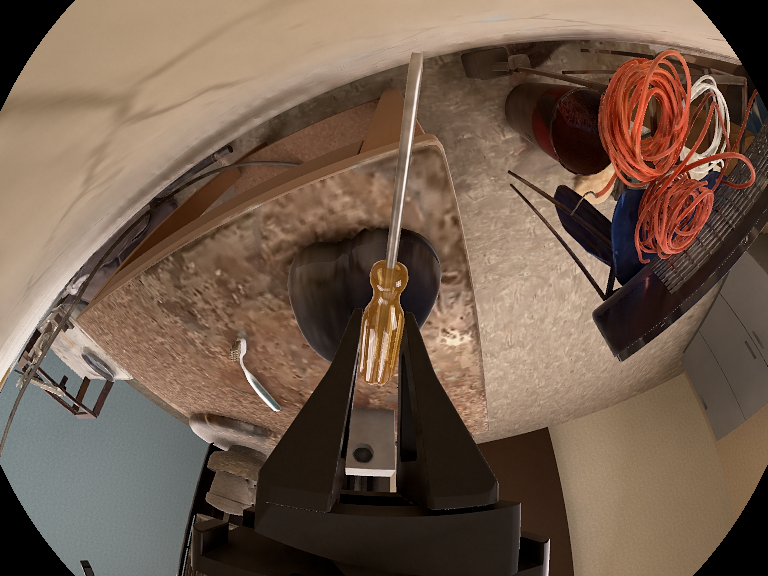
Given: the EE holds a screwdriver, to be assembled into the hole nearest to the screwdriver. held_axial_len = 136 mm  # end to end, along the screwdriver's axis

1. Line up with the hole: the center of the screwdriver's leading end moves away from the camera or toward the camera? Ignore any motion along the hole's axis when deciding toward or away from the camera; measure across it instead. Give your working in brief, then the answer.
Leading end at [375, 375], hole at [363, 452]
Gap along the axis ≈ 141.4 mm
Pushed straight in, it lands at [363, 451]
Its miss has a component of 1.5 px away from the camera
Scale that way ≈ 1.0 px/mm
Offset = 1.5 / 1.0 = 1.5 mm
=> toward

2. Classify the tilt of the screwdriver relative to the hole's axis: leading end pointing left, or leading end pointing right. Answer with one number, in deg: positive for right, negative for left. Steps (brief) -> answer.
Leading end at [375, 375]
50 mm back along its center line: [385, 300]
If it were straight, that would be at [387, 307]
The difference has a component of 2.5 px left
At about 2.62 px/mm, that's 2.5 / 2.62 = 1.0 mm
Its rear end leans asin(1.0 / 50) = 1° that way, so its leading end points right
=> 1

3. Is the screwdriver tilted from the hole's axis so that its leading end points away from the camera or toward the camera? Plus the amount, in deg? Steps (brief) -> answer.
If it were straight, the screwdriver would be seen about 31° from end-on
It's seen about 35° from end-on
Its rear end leans 35 - 31 = 4° away from the camera, so its leading end points toward the camera
=> toward, 4 degrees
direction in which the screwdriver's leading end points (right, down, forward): [-0.09, 0.79, 0.61]
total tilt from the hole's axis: 4 degrees
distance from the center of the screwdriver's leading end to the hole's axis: 1.5 mm
